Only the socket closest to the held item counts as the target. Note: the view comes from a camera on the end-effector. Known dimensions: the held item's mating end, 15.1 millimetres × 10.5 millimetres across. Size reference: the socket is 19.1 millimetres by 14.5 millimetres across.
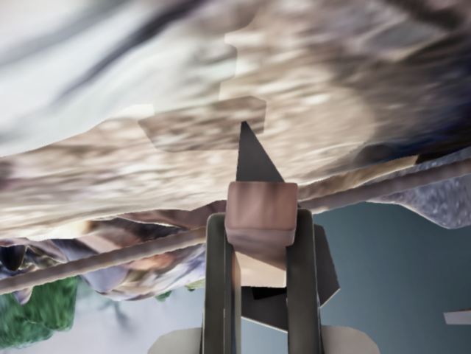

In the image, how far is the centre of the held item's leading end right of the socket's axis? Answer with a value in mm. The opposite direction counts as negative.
-4.8
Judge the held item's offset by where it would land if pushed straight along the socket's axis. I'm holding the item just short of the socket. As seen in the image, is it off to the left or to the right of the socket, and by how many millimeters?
To the left, 4.8 mm
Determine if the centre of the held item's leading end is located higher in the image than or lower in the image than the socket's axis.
Lower
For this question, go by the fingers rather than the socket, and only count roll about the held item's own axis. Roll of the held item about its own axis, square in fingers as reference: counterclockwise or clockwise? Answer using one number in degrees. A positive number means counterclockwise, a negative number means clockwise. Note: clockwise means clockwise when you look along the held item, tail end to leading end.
-4
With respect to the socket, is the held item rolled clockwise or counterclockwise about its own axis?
Clockwise
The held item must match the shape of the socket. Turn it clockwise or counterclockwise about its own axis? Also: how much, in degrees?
Counterclockwise, 15 degrees
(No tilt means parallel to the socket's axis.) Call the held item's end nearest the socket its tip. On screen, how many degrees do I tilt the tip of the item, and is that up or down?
8°, up
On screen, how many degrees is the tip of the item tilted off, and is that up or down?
8°, down
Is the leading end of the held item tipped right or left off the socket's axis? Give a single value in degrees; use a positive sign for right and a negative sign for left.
0
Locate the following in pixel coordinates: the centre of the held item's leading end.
[261, 270]
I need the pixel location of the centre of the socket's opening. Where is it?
[278, 269]
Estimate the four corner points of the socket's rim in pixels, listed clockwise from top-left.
[241, 252], [303, 238], [315, 286], [252, 300]
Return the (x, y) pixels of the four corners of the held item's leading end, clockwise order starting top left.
[238, 252], [287, 254], [286, 289], [235, 286]
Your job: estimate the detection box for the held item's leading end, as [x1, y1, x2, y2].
[235, 252, 287, 289]
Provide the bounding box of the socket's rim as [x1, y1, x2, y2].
[241, 238, 315, 300]
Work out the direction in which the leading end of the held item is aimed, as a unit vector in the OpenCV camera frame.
[0.06, 0.41, 0.91]
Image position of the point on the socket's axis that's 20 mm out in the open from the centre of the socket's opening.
[279, 260]
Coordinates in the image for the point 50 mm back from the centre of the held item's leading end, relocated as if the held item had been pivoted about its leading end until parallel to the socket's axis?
[257, 243]
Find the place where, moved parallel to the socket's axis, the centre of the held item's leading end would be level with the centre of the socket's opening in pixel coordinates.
[262, 271]
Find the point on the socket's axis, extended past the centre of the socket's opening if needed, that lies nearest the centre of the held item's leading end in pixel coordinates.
[278, 268]
